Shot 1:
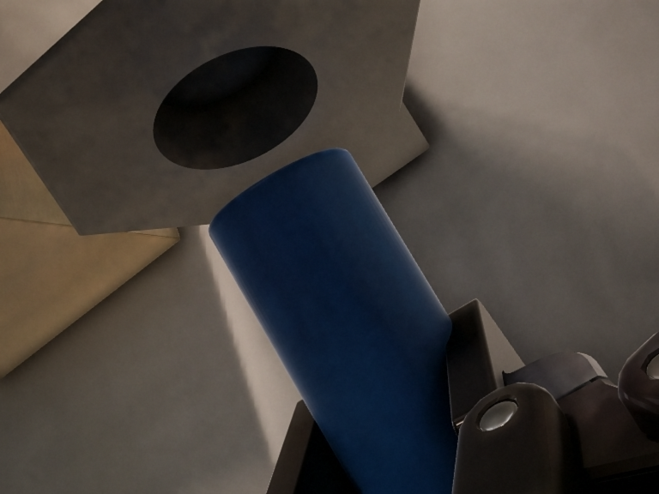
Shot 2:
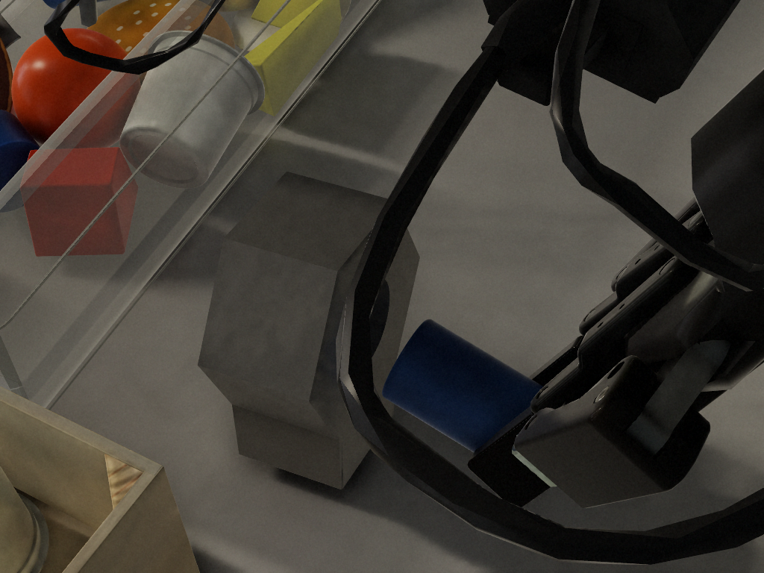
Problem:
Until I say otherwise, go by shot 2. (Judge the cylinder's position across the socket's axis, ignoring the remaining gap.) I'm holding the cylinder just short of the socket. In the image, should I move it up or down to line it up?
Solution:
up
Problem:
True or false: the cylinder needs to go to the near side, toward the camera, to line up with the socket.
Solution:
True
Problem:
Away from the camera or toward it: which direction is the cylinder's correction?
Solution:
Toward the camera.
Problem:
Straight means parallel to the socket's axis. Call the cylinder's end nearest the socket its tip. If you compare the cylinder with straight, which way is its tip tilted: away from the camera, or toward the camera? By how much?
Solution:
Toward the camera, 11 degrees
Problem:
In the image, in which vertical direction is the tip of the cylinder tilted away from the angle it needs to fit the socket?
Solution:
Up
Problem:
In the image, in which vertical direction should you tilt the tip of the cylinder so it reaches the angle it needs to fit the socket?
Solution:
Down
